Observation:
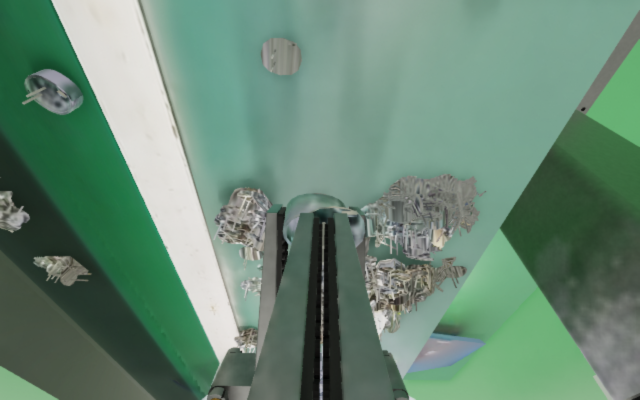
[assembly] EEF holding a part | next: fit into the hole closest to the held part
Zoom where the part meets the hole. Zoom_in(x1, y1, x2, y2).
zoom_in(280, 150, 430, 300)
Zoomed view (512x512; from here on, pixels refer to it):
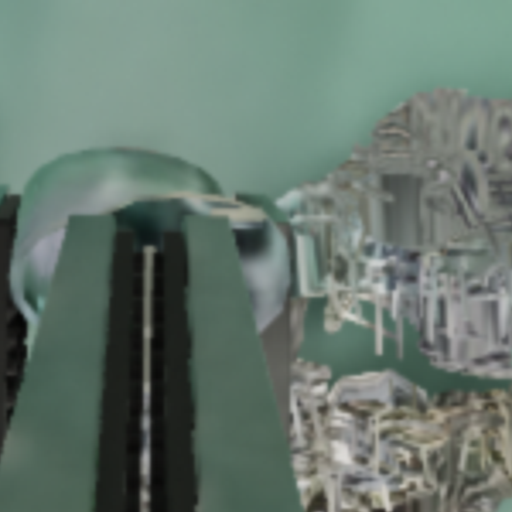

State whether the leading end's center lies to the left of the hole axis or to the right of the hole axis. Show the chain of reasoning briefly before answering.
Leading end at [181, 271], hole at [121, 285]
Gap along the axis ≈ 5.0 mm
Pushed straight in, it lands at [180, 239]
Its miss has a component of 59.7 px to the right
Scale that way ≈ 8.48 px/mm
Offset = 59.7 / 8.48 = 7.0 mm
Answer: right

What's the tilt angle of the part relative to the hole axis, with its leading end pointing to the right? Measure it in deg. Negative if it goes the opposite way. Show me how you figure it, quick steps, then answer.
Leading end at [181, 271]
10 mm back along its center line: [184, 324]
If it were straight, that would be at [185, 341]
The difference has a component of 1.4 px to the left
At about 9.7 px/mm, that's 1.4 / 9.7 = 0.1 mm
Its tail end leans asin(0.1 / 10) = 1° that way, so its leading end points to the right
Answer: 1

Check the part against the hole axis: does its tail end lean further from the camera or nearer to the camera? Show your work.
Leading end at [181, 271]
10 mm back along its center line: [184, 324]
If it were straight, that would be at [185, 341]
The difference has a component of 14.8 px nearer to the camera
At about 6.36 px/mm, that's 14.8 / 6.36 = 2.3 mm
Its tail end leans asin(2.3 / 10) = 13° that way, so its leading end points further from the camera
Answer: nearer

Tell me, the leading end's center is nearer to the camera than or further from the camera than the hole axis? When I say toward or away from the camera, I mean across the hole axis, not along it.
nearer

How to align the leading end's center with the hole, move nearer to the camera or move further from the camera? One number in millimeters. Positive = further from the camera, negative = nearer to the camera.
7.5
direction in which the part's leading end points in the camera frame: [0.02, -0.45, 0.89]
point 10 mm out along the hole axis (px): [120, 350]
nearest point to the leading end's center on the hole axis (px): [120, 316]
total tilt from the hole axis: 13°
